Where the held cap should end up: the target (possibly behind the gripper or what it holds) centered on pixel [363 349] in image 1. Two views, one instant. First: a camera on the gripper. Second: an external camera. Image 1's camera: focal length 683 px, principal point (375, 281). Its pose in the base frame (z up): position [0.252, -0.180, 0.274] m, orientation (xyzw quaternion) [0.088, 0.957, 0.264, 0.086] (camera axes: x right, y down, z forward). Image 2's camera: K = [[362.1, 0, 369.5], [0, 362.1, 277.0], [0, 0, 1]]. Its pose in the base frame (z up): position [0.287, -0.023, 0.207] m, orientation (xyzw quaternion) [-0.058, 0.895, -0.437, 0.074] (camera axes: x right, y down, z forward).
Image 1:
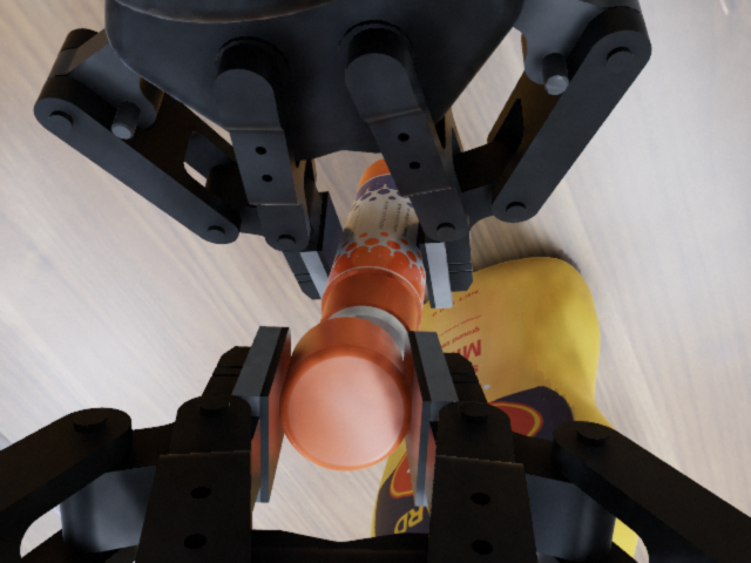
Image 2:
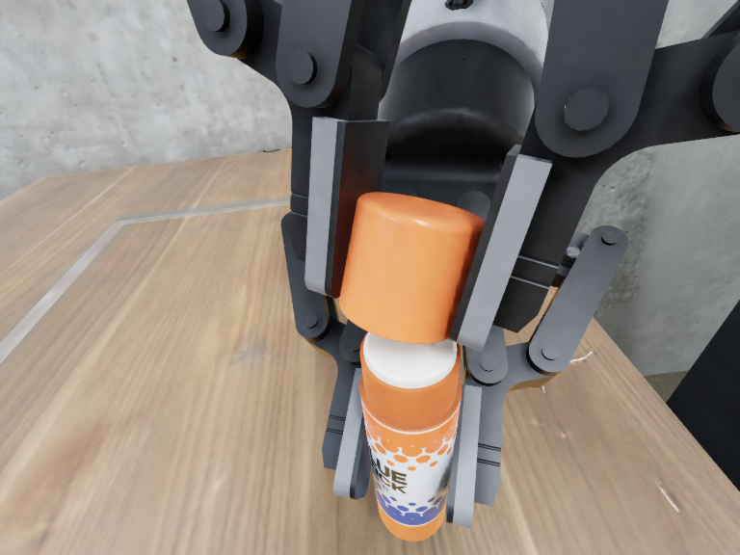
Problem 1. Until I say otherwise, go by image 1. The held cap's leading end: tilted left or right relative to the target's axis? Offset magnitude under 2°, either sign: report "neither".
Left
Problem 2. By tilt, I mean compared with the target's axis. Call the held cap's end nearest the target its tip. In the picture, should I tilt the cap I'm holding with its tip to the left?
No
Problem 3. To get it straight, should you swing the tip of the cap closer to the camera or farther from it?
closer
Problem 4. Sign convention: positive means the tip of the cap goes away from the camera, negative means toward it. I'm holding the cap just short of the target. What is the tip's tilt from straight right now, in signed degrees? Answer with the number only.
22
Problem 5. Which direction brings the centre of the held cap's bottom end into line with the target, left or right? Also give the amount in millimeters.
2.6 mm right
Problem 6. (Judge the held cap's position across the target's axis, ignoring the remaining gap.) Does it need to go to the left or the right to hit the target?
right
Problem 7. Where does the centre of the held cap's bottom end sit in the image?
(346, 372)
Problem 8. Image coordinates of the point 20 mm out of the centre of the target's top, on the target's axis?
(351, 403)
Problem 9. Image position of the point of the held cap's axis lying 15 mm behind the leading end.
(346, 394)
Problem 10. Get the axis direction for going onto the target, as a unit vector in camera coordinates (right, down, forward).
[0.12, -0.52, 0.85]
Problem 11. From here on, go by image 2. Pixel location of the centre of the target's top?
(409, 342)
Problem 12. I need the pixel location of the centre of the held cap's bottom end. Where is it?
(397, 311)
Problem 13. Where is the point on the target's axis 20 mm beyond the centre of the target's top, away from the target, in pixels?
(407, 277)
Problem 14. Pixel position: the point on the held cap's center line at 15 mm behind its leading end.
(412, 250)
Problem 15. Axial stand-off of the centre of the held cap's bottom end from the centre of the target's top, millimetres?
9.5 mm
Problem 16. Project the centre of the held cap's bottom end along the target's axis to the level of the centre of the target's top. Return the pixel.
(398, 339)
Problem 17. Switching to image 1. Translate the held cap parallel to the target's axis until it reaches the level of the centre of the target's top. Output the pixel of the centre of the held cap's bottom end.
(352, 348)
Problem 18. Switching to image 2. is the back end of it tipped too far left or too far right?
right
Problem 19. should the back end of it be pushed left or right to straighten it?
left
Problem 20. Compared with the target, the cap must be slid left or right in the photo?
Right
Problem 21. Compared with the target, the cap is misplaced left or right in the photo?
Left
